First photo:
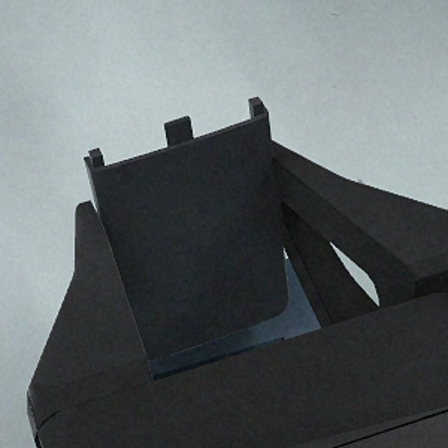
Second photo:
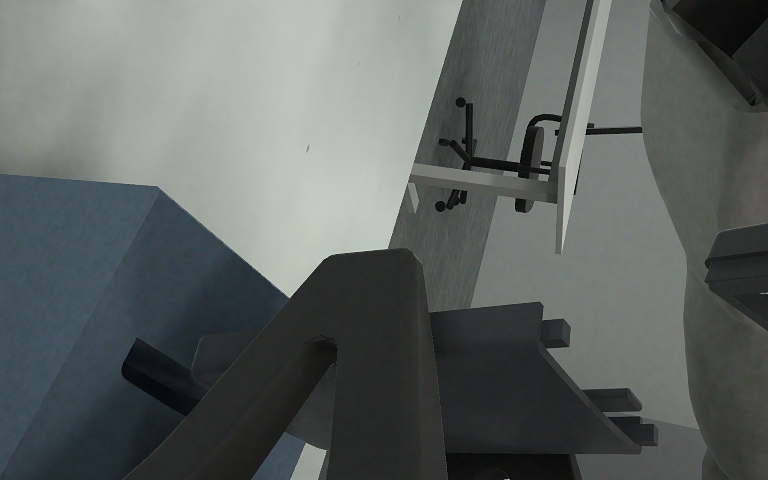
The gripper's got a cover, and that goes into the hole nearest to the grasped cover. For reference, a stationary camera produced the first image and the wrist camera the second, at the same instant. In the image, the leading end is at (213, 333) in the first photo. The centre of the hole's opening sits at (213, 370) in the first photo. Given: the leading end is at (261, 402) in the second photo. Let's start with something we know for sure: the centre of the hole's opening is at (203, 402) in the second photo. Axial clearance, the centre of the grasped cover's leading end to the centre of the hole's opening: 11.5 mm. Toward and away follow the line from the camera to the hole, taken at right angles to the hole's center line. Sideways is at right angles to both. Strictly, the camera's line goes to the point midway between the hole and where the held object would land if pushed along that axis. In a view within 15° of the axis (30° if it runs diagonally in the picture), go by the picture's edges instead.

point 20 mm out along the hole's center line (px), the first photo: (215, 324)
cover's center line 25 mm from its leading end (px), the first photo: (199, 255)
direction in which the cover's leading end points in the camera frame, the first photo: [0.14, 0.73, 0.67]
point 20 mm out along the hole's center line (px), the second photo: (289, 428)
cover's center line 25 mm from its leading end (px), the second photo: (385, 397)
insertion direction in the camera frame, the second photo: [-0.81, -0.09, 0.58]
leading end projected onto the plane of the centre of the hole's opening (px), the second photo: (213, 388)
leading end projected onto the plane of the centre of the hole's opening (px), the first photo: (211, 360)
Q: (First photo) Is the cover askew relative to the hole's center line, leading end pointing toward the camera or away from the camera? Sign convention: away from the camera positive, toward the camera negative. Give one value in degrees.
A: -10
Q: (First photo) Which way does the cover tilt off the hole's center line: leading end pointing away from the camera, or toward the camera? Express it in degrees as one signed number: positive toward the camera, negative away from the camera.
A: 10
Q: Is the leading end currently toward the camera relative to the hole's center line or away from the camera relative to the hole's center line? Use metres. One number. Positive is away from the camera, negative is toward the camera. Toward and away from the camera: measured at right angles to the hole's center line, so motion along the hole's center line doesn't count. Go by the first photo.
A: 0.003
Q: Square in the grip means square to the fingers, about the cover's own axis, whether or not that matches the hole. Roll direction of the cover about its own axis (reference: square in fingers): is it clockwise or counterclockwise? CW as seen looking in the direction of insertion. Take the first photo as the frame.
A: counterclockwise
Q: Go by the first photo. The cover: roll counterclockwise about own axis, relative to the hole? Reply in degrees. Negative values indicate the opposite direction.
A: 0
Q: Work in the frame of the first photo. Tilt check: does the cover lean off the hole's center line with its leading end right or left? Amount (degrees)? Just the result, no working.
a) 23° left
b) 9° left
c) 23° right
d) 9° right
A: d
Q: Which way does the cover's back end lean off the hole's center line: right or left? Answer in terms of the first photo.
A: left
